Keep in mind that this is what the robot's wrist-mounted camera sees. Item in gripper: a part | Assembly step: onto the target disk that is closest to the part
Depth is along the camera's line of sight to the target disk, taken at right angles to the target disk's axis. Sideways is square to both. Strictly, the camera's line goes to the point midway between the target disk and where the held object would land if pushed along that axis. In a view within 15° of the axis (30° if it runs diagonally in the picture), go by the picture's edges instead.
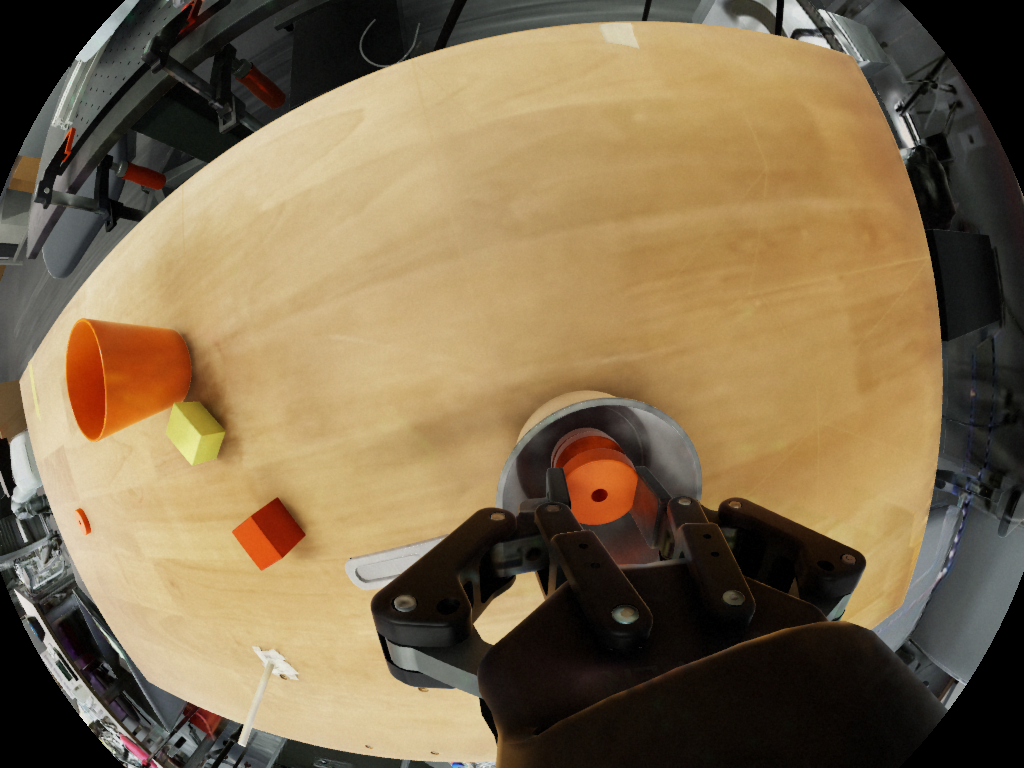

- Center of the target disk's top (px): [592, 472]
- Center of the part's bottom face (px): [596, 481]
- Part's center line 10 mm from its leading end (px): [600, 495]
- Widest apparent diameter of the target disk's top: 75 px
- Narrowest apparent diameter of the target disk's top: 68 px
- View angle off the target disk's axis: 23°
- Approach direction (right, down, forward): [0.03, -0.13, 0.99]
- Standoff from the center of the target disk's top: 12 mm
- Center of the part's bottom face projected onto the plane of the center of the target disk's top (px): [592, 472]
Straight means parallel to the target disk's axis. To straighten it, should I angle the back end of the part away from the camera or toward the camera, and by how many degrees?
Toward the camera, 12 degrees
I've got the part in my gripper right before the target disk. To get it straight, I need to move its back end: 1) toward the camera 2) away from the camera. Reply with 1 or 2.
1
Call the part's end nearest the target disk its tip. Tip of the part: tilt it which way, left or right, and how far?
6° to the left
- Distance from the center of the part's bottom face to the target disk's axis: 0 mm
